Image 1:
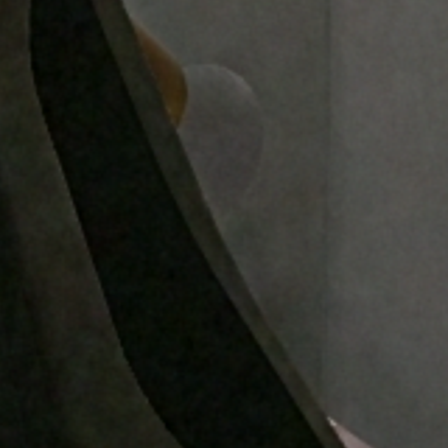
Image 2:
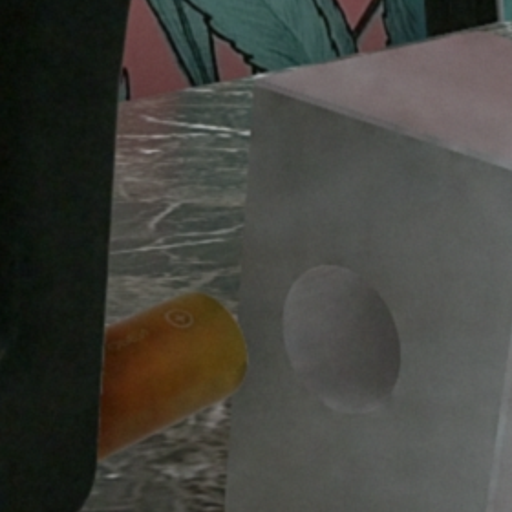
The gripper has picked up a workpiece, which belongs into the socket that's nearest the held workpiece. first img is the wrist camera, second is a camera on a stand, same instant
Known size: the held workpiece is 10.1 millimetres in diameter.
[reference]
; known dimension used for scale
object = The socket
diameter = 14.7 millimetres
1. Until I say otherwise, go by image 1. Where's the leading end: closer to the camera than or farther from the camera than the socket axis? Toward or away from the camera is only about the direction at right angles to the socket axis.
closer
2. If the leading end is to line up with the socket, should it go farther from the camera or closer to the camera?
farther
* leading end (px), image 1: (145, 114)
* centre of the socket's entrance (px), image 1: (191, 145)
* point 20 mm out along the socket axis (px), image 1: (79, 55)
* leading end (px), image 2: (217, 339)
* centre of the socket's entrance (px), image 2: (340, 340)
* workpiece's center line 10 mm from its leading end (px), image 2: (137, 376)
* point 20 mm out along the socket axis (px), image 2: (191, 400)
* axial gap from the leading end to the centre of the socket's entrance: 13.7 mm
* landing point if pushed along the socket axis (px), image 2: (317, 302)
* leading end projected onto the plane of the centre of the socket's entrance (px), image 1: (220, 174)
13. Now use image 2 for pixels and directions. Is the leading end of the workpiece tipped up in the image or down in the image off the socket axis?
up
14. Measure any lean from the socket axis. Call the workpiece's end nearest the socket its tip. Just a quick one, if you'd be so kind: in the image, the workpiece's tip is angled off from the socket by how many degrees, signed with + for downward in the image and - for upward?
-3°
